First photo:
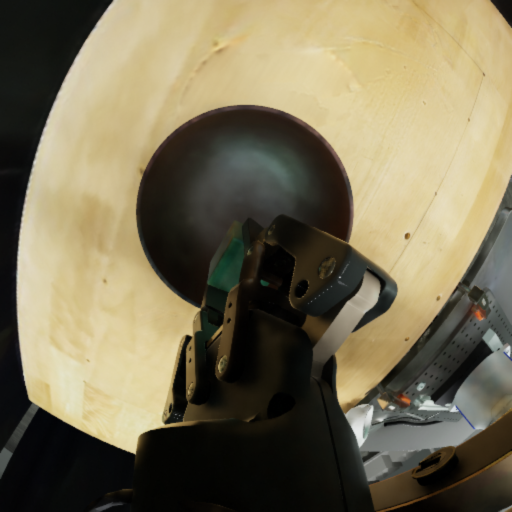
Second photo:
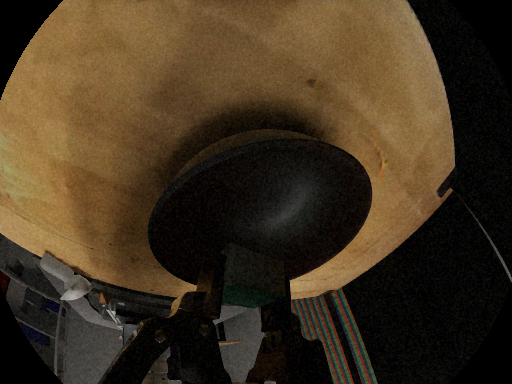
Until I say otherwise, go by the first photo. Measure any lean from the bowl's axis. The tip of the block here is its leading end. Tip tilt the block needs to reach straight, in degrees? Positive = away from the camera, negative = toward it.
+13.7°

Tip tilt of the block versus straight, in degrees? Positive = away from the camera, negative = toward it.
-13.7°

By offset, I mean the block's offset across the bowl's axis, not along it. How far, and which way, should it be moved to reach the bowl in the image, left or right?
3.2 mm right

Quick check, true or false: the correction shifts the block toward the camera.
True

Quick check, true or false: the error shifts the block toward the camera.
False

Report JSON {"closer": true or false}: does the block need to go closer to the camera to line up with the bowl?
{"closer": true}
